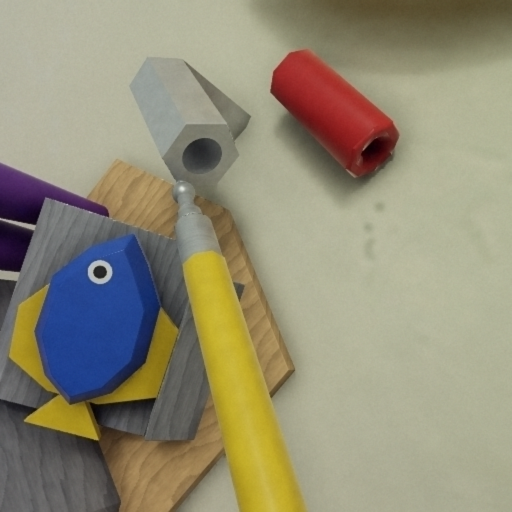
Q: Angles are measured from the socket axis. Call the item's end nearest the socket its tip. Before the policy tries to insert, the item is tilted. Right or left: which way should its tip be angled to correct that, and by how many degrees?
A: Left, 5.9 degrees
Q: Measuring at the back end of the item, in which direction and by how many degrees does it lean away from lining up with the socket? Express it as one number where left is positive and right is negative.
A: +5.9°
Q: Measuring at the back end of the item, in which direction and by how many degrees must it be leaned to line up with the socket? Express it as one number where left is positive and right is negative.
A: -5.9°
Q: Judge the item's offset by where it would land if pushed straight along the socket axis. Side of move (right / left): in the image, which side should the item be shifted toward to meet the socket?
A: Right
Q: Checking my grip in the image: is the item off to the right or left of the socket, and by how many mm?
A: Left, 8 mm
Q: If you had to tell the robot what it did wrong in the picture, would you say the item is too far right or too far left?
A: I'd say it's too far left.
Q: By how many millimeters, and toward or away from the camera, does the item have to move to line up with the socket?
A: 4 mm toward the camera.
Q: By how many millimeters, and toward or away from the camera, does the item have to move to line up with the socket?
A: 4 mm toward the camera.
